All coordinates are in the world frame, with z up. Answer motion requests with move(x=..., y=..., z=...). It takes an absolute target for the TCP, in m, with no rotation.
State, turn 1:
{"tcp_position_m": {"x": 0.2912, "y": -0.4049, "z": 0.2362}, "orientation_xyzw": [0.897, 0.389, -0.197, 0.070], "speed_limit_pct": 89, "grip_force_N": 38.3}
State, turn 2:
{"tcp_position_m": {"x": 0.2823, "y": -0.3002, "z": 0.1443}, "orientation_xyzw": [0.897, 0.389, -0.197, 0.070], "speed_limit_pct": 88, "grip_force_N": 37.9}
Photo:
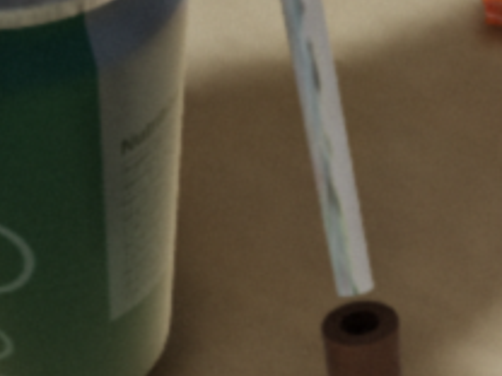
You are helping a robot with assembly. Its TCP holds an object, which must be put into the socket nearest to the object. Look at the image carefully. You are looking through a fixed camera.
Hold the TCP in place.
move(x=0.2823, y=-0.3002, z=0.1443)

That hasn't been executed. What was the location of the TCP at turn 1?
{"x": 0.2912, "y": -0.4049, "z": 0.2362}

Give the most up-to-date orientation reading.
[0.897, 0.389, -0.197, 0.070]
